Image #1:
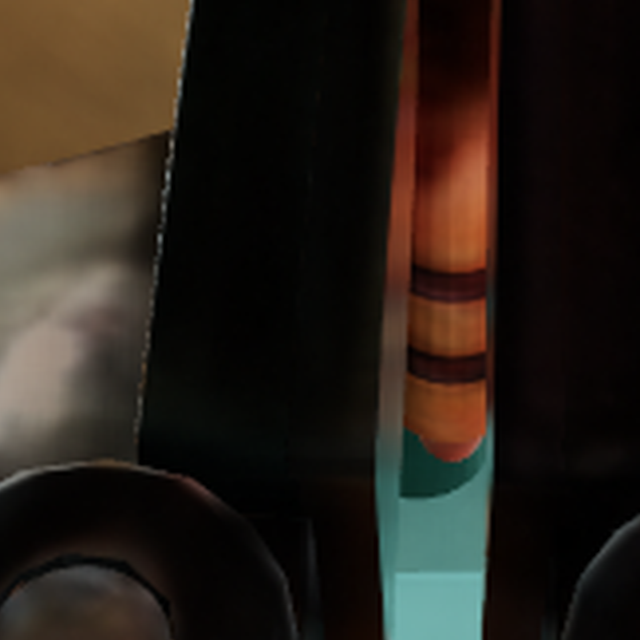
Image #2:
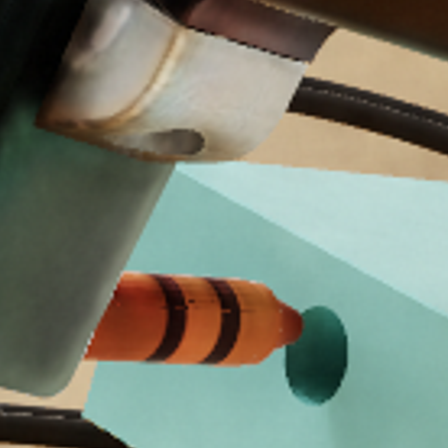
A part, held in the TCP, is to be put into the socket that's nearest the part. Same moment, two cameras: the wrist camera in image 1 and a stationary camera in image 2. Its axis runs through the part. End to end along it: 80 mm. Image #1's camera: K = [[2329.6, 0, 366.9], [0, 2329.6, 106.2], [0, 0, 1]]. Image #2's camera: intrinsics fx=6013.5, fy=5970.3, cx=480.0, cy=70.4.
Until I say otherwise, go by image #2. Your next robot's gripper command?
Tilt the part's tail end 3° away from the camera, pivoting on its leading end. Move the part 3 mm down in the image and 1 mm towards the camera. Then push it straight in.
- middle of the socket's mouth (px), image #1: (412, 430)
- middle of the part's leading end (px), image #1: (450, 440)
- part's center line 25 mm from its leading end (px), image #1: (454, 126)
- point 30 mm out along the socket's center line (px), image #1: (449, 45)
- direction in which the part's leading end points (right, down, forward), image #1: [0.02, 0.69, 0.72]
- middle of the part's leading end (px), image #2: (293, 325)
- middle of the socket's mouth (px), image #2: (316, 356)
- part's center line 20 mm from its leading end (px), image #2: (130, 316)
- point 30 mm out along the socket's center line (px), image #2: (55, 337)
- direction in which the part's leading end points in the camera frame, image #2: [0.70, 0.07, 0.71]
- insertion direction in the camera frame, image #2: [0.74, 0.09, 0.67]
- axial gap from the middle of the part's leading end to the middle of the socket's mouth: 2 mm
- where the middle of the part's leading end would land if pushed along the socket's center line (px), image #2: (310, 327)
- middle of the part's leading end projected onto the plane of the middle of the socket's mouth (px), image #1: (447, 461)
